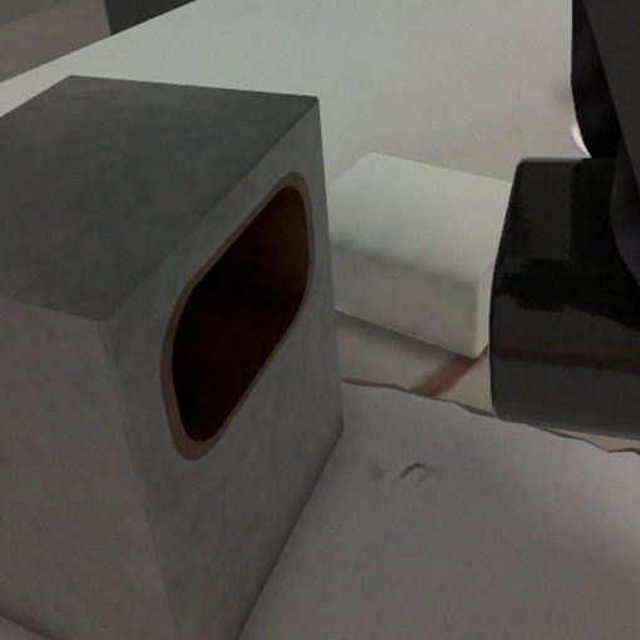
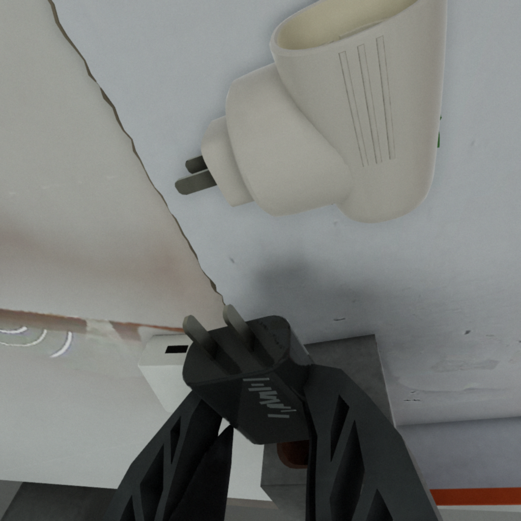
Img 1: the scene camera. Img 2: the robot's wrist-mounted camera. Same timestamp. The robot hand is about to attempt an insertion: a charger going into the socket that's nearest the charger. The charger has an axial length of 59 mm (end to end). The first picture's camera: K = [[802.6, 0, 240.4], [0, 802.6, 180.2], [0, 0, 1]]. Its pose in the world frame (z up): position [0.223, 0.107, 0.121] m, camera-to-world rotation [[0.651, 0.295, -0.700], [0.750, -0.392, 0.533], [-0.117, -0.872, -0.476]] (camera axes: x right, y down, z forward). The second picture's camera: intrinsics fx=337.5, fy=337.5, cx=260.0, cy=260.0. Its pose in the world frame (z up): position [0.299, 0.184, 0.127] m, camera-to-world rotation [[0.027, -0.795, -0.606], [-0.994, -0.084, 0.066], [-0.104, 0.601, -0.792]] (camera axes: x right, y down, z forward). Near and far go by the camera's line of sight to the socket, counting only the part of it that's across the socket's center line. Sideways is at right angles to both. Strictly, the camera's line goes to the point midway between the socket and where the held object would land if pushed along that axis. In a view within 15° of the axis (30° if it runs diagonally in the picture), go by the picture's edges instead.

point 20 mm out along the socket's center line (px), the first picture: (392, 336)
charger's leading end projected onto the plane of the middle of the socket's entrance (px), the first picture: (264, 234)
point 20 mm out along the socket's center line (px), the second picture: (313, 410)
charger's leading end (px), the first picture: (507, 277)
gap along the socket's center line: 32.4 mm
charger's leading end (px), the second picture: (289, 414)
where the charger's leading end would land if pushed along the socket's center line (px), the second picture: (312, 454)
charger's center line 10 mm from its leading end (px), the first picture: (598, 284)
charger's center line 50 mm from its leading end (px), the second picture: (221, 334)
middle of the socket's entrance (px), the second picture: (325, 434)

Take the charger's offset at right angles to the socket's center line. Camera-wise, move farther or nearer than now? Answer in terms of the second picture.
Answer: Farther
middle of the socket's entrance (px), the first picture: (251, 305)

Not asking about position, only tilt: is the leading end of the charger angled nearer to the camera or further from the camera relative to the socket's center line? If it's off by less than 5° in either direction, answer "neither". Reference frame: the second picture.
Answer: neither
